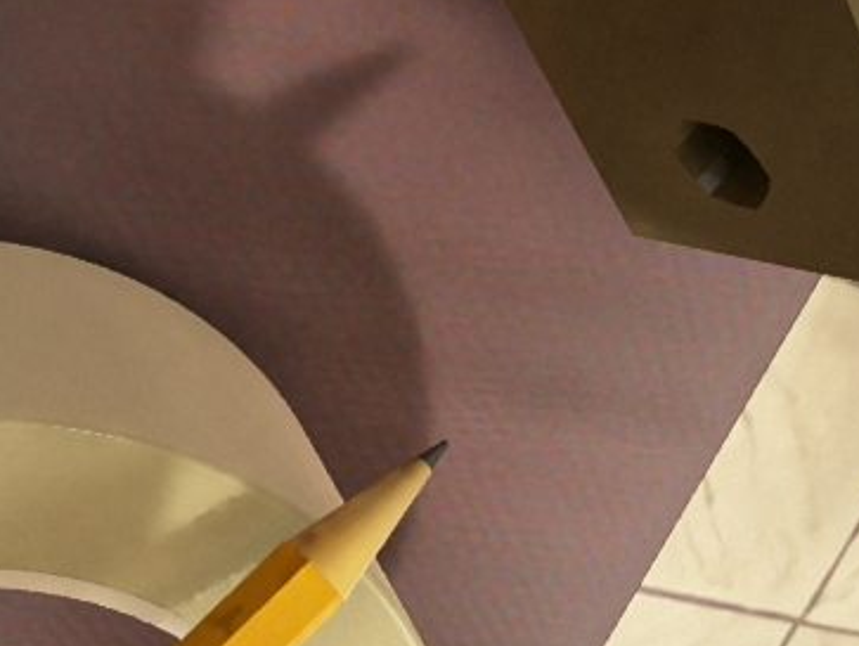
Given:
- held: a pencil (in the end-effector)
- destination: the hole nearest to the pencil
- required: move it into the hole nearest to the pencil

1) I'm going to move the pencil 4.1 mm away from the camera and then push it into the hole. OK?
Not yet. That move goes the wrong way. Move the pencil 4.1 mm towards the camera. Then slide it straight in.
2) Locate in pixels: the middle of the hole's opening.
(720, 164)
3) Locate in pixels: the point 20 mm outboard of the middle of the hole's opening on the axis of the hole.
(570, 317)
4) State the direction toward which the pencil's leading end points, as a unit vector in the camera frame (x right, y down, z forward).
[0.72, -0.68, 0.11]
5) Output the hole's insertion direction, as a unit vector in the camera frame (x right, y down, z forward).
[0.71, -0.70, 0.10]
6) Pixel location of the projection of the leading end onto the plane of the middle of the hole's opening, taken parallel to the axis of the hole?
(703, 180)
